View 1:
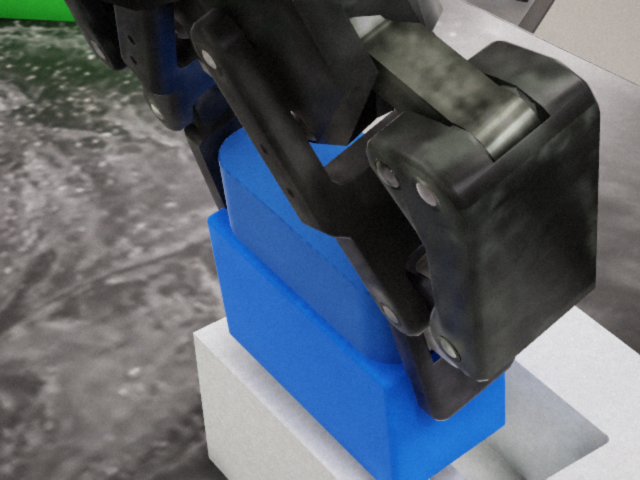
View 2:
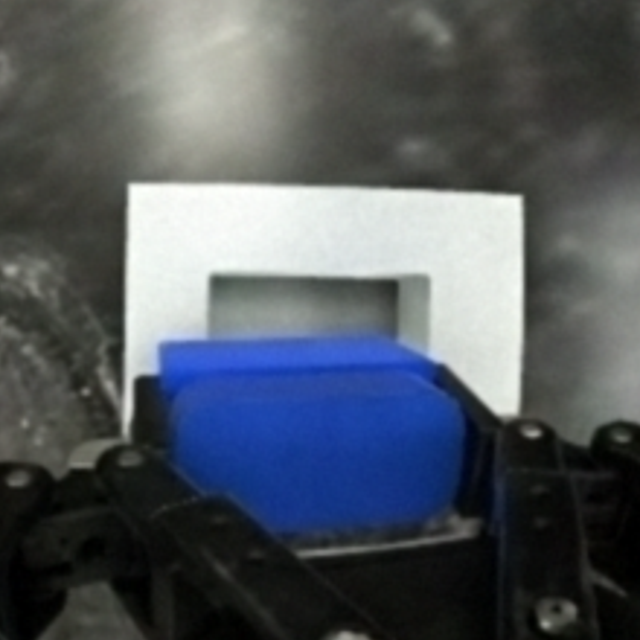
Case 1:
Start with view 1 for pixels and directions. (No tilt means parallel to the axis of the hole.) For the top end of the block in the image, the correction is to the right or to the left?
right
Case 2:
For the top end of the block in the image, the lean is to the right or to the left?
left
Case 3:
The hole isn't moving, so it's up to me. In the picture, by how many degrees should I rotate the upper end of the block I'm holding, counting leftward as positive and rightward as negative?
-2°
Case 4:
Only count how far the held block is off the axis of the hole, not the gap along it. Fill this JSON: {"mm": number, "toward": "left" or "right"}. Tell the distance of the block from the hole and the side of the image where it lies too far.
{"mm": 22, "toward": "left"}
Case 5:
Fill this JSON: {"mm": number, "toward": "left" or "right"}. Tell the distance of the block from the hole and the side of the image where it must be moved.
{"mm": 22, "toward": "right"}
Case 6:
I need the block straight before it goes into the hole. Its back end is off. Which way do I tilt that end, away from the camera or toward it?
Away from the camera.
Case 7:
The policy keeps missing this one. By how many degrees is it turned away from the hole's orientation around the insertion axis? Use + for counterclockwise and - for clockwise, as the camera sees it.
2°
